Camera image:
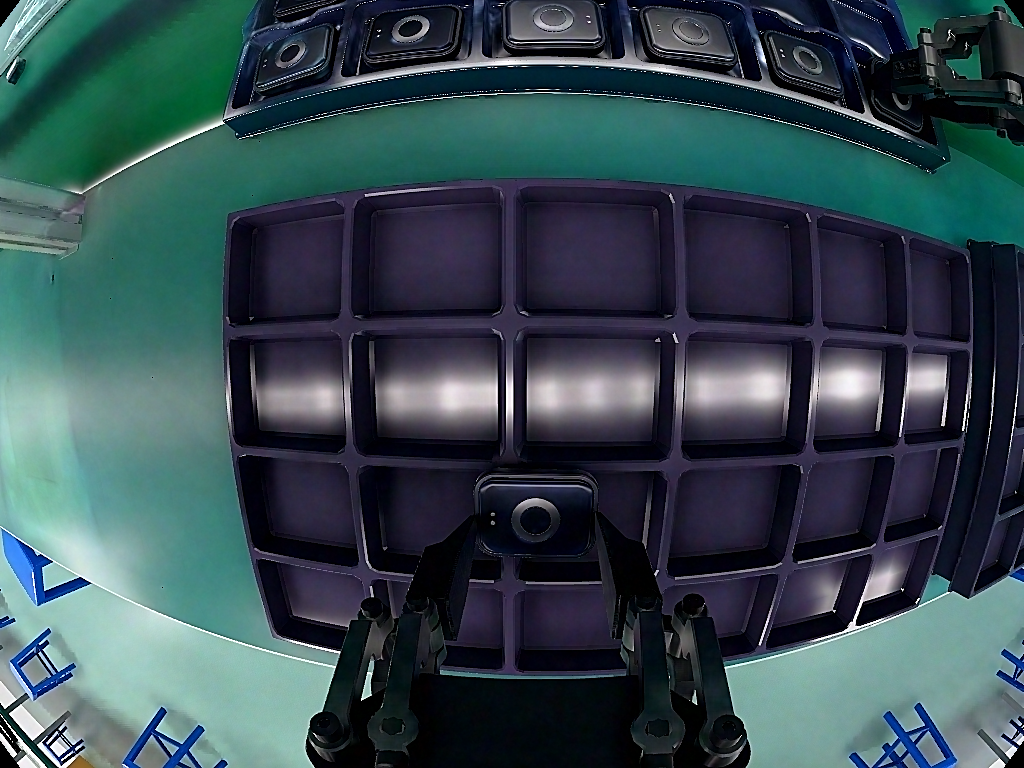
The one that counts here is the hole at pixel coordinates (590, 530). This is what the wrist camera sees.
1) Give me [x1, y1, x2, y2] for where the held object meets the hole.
[220, 290, 670, 740]
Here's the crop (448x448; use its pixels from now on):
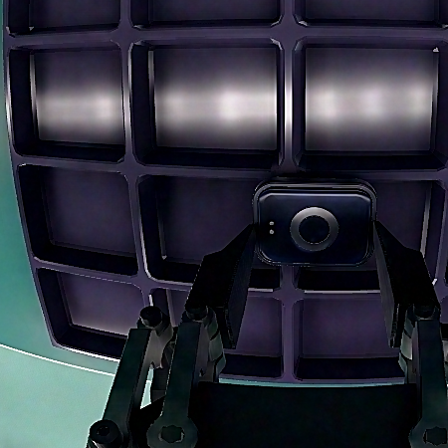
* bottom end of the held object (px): (314, 219)
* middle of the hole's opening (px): (369, 239)
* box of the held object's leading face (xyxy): [255, 176, 375, 259]
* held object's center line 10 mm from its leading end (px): (314, 229)
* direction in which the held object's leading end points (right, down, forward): [0.07, -0.11, 0.99]
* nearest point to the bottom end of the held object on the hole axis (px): (369, 242)
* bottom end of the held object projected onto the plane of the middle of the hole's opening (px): (314, 216)
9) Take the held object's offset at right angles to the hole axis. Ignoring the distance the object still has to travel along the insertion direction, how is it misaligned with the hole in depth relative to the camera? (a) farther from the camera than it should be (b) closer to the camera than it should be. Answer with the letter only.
b
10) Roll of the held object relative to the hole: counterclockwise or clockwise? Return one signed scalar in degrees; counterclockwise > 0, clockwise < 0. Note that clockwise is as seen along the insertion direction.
0
